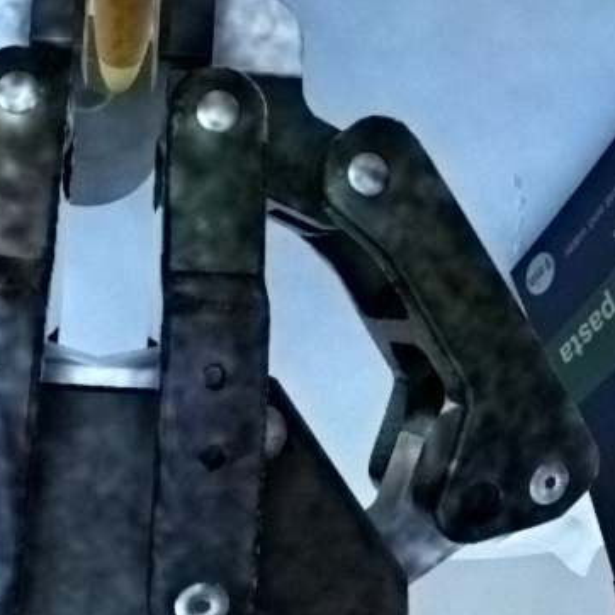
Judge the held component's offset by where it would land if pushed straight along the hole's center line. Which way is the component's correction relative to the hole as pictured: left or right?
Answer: Left
